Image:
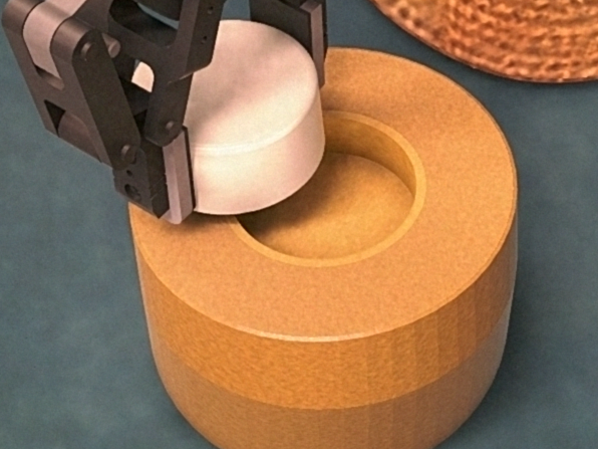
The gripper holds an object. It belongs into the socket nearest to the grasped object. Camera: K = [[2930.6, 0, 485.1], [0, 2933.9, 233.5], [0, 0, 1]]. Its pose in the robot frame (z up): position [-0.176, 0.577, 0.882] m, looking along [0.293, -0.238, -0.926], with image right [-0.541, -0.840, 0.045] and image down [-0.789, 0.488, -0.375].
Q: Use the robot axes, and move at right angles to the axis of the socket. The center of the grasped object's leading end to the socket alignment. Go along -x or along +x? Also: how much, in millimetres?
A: -x, 19.3 mm
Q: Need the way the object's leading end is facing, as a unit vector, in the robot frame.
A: [-0.34, 0.12, -0.93]
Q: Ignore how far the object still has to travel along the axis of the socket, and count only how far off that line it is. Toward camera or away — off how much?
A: 9.6 mm away from the camera.
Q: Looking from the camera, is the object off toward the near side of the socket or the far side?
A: Far side
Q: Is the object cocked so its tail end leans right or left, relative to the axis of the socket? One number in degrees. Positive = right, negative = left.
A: -2
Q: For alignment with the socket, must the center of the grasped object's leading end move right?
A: yes
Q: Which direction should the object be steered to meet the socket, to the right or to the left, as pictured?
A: It should be steered to the right.
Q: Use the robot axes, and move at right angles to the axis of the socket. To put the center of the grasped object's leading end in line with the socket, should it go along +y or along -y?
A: -y
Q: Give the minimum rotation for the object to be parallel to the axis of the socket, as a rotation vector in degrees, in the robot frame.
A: [0, -3, 0]
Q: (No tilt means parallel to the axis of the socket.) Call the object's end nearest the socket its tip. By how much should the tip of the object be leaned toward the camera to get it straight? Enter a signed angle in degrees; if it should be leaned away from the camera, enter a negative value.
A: -2°
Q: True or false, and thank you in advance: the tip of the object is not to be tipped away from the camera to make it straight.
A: False
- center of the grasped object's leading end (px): x=232, y=147
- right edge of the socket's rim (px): x=416, y=178
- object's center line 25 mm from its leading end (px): x=223, y=86
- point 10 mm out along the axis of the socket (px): x=321, y=164
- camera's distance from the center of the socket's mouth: 86.8 cm
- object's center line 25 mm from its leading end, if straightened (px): x=226, y=89
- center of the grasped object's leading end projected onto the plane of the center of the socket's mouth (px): x=235, y=170
